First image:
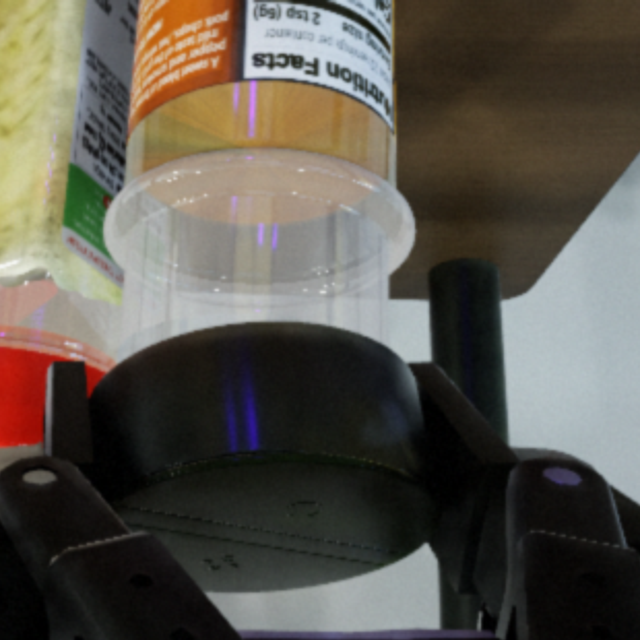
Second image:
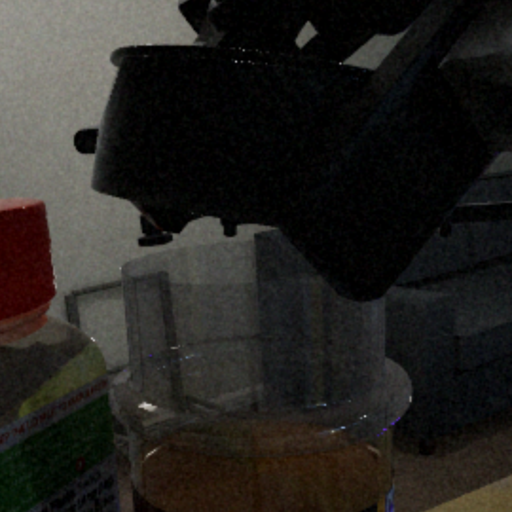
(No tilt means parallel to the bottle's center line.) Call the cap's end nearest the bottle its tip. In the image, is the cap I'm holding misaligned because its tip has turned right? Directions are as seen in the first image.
No

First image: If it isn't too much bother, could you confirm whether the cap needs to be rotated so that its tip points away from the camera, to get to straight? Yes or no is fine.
No

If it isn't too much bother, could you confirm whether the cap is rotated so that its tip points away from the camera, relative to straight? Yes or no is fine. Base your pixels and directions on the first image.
Yes
